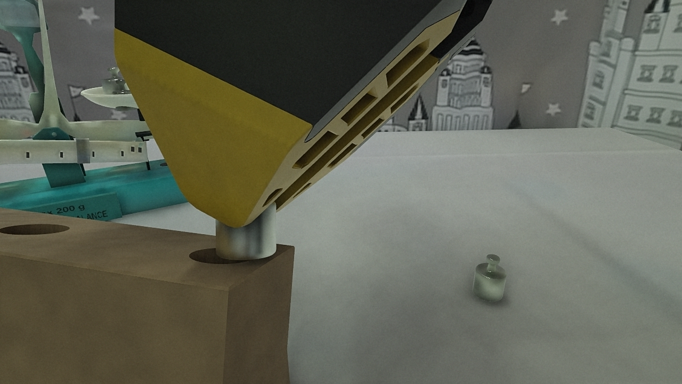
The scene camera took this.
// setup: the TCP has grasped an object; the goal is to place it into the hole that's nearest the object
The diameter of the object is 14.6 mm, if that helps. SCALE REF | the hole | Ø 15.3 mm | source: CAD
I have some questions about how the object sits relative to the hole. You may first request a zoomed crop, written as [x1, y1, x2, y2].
[130, 160, 310, 340]
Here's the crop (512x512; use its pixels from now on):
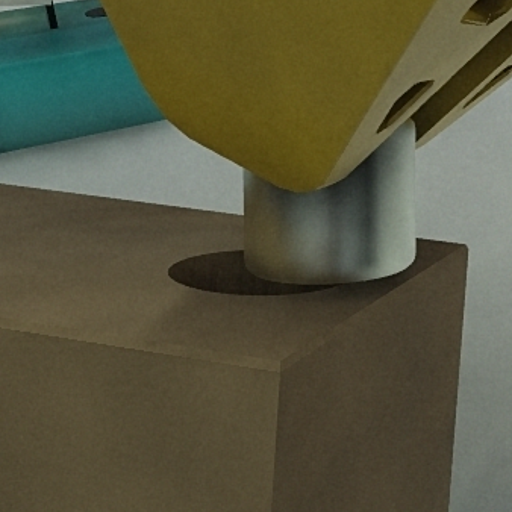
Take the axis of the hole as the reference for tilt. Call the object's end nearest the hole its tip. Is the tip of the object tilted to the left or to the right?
The tip is tilted to the right.
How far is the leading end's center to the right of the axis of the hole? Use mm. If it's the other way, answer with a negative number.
5.8
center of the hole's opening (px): (262, 271)
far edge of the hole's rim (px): (266, 250)
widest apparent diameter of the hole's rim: 184 px
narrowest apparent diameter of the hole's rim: 45 px
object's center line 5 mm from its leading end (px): (331, 209)
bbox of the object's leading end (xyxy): [244, 247, 415, 287]
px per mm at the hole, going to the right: 12.0
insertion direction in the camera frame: [-0.09, 0.99, 0.08]
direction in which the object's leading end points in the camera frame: [-0.01, 1.00, 0.08]
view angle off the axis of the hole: 75.3°
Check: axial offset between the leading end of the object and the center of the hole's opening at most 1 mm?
yes
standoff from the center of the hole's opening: 0.7 mm
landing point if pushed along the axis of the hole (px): (331, 273)
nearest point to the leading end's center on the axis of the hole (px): (262, 263)
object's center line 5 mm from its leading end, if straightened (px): (335, 209)
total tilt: 4.3°
